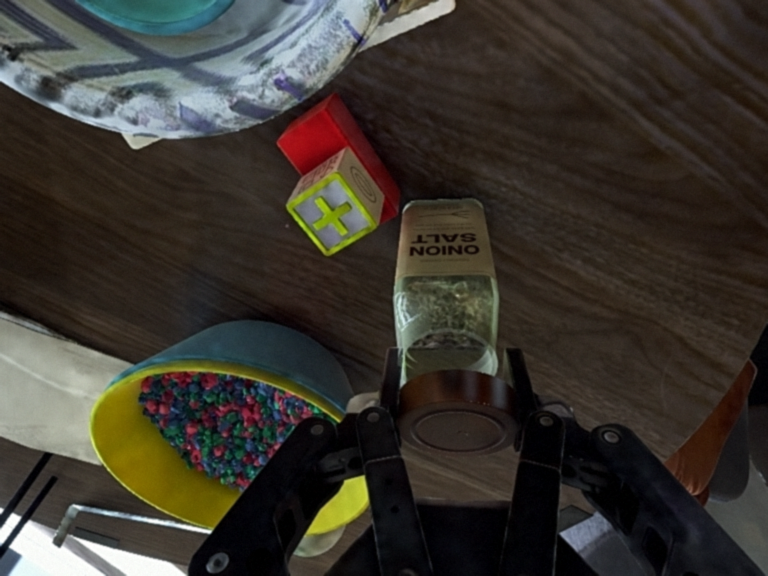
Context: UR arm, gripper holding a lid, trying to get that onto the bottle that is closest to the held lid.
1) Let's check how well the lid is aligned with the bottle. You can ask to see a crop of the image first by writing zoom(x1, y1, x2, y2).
zoom(330, 270, 560, 500)
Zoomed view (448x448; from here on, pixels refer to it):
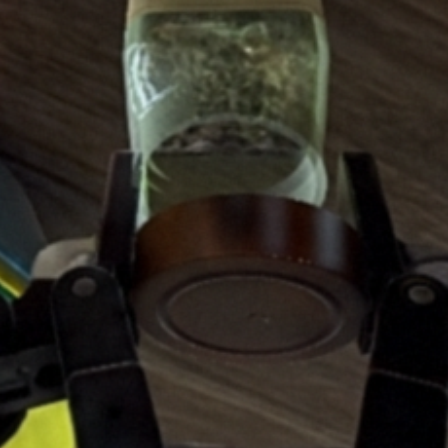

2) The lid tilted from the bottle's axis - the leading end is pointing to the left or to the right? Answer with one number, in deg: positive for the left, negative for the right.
-0.9

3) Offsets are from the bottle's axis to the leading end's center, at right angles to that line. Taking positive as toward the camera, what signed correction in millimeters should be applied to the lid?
+8 mm

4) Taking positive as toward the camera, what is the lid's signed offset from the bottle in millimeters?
-8 mm

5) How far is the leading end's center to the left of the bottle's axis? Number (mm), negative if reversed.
-3

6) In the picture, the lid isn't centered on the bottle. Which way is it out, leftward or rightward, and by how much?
Rightward, 3 mm

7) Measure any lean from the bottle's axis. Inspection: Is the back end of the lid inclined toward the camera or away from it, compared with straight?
The back end is inclined 10.5° away from the camera.

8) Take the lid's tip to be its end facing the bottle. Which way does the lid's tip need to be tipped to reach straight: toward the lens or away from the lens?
Away from the lens, by 10.5°.

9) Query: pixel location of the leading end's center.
[246, 257]

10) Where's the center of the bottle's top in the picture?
[228, 186]

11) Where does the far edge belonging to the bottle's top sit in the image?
[231, 251]

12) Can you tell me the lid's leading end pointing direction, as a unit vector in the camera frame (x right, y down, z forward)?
[0.08, -0.73, 0.68]

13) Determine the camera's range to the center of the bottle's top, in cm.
18.6 cm

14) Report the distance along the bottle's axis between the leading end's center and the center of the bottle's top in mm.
11 mm

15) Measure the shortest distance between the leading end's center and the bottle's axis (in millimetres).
8 mm
